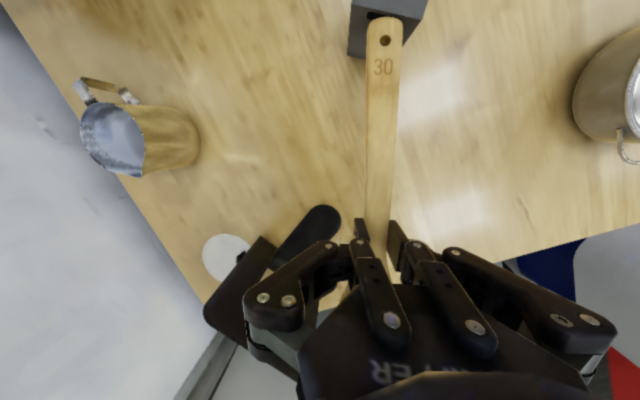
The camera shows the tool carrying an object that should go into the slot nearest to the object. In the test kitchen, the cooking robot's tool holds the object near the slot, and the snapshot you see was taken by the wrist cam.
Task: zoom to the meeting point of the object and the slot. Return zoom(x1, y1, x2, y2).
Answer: zoom(280, 0, 450, 170)
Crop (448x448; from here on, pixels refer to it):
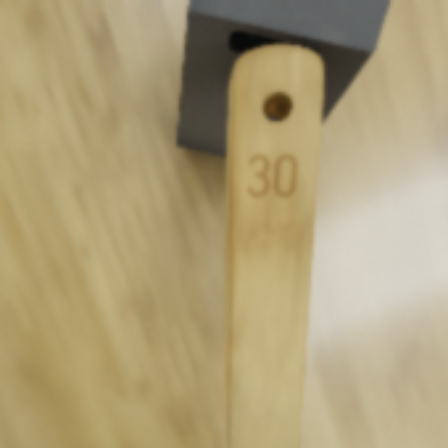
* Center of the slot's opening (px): (273, 49)
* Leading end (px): (276, 53)
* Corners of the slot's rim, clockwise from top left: (231, 28), (322, 49), (312, 69), (226, 49)
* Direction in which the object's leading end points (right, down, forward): [0.03, -1.00, -0.08]
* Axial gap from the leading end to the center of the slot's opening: 2 mm
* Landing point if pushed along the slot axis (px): (279, 43)
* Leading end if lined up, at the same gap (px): (270, 59)
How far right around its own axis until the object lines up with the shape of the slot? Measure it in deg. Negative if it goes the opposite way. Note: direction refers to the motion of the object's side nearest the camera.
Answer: 0
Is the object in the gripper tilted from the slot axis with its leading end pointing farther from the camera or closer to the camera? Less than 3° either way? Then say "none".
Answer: Farther
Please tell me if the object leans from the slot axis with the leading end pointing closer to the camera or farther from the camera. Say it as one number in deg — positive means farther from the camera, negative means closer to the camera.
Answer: +12
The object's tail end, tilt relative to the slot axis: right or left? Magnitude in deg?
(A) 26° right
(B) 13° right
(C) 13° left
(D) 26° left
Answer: B
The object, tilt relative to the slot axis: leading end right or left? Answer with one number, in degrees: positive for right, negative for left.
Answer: -13
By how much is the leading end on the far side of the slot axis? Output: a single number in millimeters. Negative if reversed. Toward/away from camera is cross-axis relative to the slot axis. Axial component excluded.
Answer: -4
